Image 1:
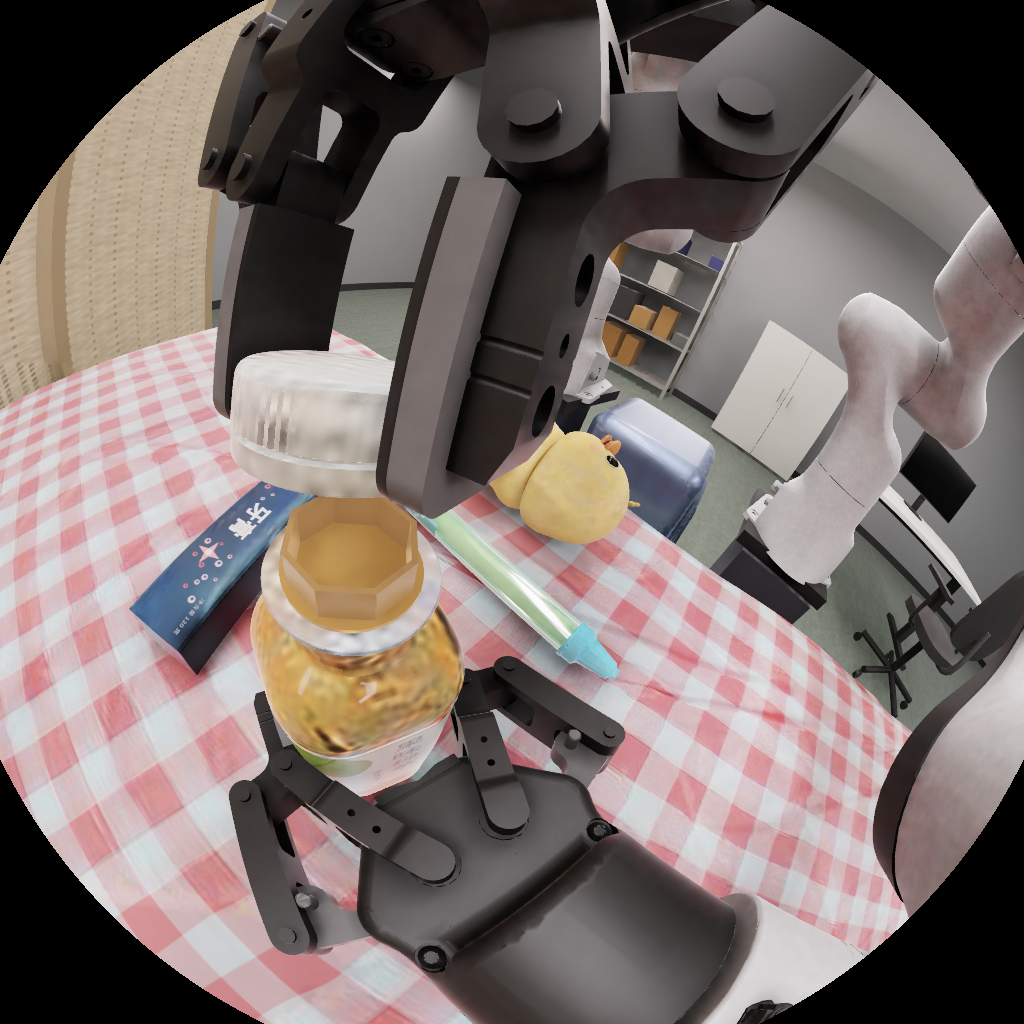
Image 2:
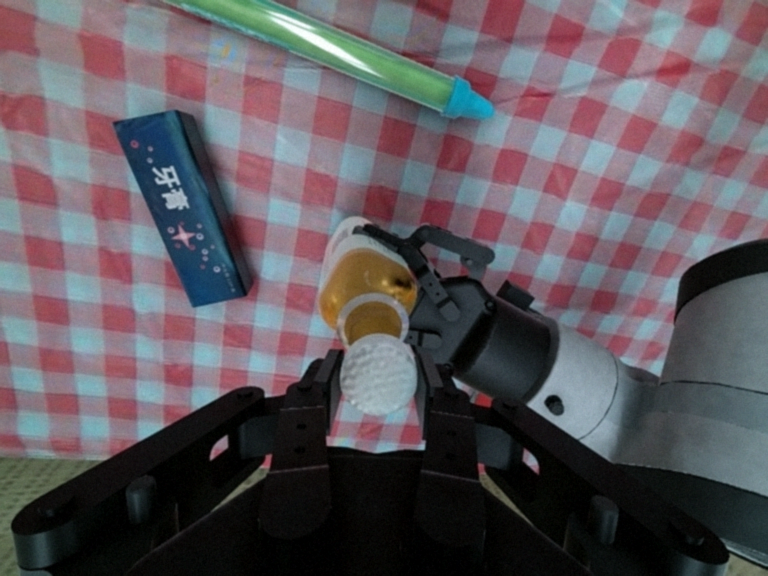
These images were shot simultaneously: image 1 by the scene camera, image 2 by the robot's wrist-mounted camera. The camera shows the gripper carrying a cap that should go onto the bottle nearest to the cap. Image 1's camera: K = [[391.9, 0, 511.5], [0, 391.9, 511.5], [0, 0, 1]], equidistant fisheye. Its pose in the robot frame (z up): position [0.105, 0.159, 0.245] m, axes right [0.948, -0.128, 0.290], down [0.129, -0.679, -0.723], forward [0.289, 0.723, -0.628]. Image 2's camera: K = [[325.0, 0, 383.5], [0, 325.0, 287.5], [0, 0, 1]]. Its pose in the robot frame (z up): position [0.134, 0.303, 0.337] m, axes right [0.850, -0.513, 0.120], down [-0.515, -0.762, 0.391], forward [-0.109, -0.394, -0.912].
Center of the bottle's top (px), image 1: (350, 535)
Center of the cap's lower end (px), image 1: (339, 448)
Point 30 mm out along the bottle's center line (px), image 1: (357, 404)
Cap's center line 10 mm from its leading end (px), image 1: (347, 387)
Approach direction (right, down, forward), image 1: [-0.29, 0.72, 0.63]
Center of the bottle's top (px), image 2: (374, 337)
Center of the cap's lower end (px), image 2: (379, 368)
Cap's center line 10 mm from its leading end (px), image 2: (378, 377)
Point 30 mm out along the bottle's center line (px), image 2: (381, 371)
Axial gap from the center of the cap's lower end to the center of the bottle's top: 23.2 mm
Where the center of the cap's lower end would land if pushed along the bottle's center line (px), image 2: (374, 342)
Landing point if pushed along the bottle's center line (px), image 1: (339, 544)
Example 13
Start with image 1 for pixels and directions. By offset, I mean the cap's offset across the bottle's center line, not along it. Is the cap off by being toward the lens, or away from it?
Toward the lens, 2.5 mm.
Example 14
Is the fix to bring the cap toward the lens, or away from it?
Away from the lens, 2.5 mm.
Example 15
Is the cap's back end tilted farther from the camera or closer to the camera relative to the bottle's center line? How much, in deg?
14.9 degrees farther
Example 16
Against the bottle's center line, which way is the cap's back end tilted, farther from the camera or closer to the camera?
Farther
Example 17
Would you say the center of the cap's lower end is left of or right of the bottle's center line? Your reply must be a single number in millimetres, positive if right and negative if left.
-2.4
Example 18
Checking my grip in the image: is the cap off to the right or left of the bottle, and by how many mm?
Left, 2.4 mm
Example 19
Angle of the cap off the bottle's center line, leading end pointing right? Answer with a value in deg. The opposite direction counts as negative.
-3.7
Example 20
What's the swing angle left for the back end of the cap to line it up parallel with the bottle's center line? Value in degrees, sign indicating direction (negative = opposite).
3.7
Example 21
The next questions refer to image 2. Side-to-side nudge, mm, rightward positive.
0.7 mm
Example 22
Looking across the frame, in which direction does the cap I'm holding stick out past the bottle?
To the left.
